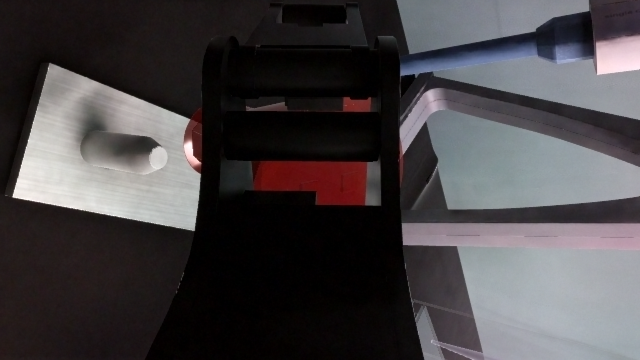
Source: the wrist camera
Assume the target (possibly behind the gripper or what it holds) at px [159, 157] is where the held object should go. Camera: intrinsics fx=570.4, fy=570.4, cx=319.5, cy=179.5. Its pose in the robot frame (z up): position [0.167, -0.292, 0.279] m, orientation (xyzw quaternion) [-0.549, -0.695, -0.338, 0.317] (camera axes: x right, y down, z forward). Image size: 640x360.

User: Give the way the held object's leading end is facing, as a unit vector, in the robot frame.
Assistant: [-0.19, 0.20, -0.96]

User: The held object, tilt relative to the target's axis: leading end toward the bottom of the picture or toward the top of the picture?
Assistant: Up

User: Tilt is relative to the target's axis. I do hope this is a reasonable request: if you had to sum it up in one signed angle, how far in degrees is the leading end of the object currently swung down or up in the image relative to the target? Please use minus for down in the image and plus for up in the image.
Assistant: +10°

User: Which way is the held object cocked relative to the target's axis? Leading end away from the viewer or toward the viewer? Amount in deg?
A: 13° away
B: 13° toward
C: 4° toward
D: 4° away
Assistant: A

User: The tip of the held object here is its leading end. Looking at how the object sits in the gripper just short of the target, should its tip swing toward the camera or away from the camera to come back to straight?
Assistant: Its tip should swing 13° toward the camera.

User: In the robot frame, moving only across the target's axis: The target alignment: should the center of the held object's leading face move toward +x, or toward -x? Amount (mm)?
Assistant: 9.5 mm +x

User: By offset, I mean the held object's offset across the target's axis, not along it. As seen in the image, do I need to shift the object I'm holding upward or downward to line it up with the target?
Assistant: downward

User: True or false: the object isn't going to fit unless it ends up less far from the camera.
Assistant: True

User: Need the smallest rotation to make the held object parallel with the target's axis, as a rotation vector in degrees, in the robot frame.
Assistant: [-12, -11, 0]

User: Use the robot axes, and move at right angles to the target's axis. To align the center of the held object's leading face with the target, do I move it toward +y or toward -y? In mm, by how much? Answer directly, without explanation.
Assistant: 2.7 mm -y
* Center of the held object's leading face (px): (219, 139)
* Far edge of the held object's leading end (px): (251, 145)
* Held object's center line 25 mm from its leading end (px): (260, 157)
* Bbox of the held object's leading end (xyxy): [182, 99, 253, 177]
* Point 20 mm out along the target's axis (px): (197, 163)
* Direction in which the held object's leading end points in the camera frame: [-0.63, -0.27, 0.73]
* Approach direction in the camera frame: [-0.81, -0.12, 0.57]
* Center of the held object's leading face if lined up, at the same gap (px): (208, 165)
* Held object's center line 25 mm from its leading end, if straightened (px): (276, 145)
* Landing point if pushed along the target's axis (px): (170, 133)
